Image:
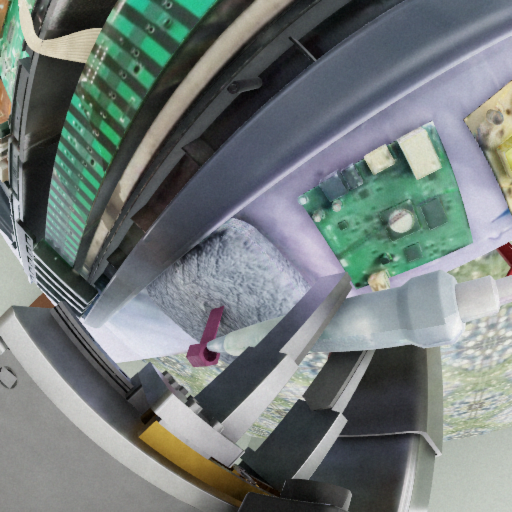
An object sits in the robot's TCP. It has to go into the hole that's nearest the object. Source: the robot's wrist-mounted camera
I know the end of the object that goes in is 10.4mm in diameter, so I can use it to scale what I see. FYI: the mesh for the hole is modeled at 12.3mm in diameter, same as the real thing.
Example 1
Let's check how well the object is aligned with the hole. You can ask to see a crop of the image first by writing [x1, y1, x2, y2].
[180, 300, 280, 400]
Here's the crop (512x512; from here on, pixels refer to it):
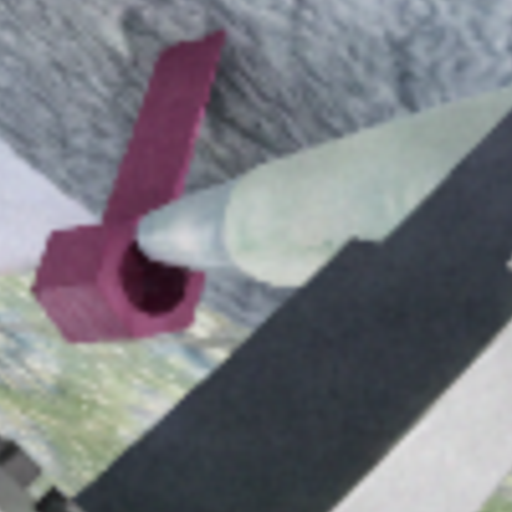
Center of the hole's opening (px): (154, 275)
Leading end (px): (159, 235)
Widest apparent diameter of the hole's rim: 81 px
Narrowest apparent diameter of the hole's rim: 67 px
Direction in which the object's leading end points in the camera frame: [-0.59, 0.32, 0.74]
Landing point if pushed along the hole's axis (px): (156, 236)

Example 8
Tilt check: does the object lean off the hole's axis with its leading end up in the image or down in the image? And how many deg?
3 degrees up

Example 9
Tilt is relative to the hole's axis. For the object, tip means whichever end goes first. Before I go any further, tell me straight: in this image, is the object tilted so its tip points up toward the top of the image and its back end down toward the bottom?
Yes

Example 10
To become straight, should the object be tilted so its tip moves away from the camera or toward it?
It should be tilted so its tip moves toward the camera.

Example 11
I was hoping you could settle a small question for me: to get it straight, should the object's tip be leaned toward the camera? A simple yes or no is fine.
Yes
